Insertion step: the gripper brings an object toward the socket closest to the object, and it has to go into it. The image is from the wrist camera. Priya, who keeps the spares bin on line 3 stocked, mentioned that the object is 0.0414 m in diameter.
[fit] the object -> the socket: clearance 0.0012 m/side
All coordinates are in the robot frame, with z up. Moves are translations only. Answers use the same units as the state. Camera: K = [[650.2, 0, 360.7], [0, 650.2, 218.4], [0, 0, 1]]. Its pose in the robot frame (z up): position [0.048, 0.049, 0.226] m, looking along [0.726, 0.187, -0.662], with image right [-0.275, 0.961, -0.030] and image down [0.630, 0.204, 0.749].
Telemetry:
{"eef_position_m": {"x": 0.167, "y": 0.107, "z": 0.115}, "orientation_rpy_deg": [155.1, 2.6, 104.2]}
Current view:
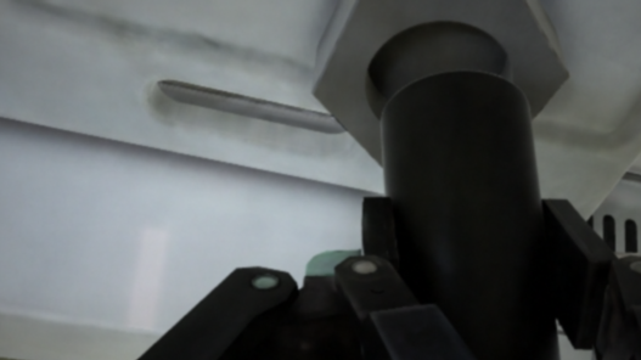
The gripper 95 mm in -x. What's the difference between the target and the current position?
{"x": -0.095, "y": 0.000, "z": 0.000}
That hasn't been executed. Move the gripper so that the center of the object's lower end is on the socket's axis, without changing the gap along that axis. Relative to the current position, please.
{"x": 0.002, "y": -0.003, "z": 0.000}
